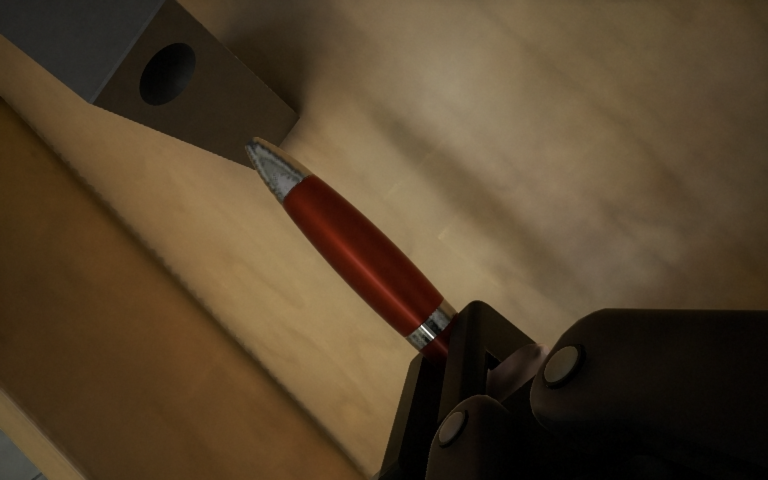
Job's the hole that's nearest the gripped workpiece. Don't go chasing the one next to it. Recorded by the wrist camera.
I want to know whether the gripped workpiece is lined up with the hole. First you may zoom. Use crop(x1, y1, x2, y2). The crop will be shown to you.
crop(130, 0, 490, 360)
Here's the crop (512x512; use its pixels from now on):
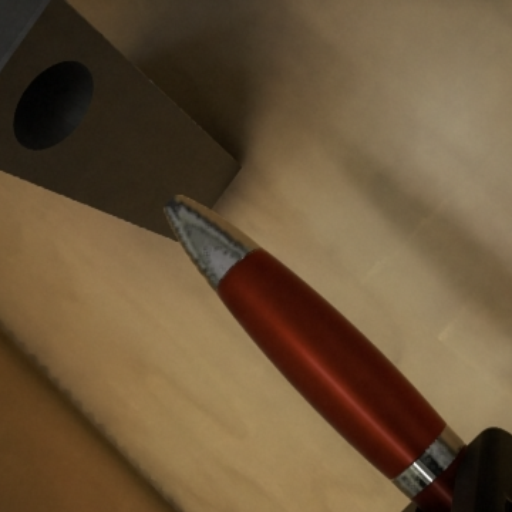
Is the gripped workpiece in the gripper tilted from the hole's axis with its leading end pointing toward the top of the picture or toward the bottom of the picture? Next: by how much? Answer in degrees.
8 degrees up
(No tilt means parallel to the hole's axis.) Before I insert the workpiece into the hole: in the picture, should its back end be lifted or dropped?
Lifted
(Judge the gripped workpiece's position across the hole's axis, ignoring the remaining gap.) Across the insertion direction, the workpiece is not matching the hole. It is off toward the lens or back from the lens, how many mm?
Back from the lens, 4 mm.
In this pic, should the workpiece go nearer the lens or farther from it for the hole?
Nearer
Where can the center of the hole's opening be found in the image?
(55,106)
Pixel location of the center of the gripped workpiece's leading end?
(172,202)
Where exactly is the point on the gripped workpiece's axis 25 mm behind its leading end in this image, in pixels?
(285,318)
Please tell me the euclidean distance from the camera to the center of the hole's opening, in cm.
12.1 cm
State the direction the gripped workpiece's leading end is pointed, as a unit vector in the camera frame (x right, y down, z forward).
[-0.70, -0.71, 0.08]
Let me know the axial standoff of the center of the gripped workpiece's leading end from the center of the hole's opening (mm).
22
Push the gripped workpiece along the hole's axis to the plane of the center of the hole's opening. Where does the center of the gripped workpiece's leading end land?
(65,120)
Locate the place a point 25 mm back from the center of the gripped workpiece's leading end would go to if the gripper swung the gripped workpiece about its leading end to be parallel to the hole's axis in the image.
(300,301)
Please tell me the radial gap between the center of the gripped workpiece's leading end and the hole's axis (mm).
4
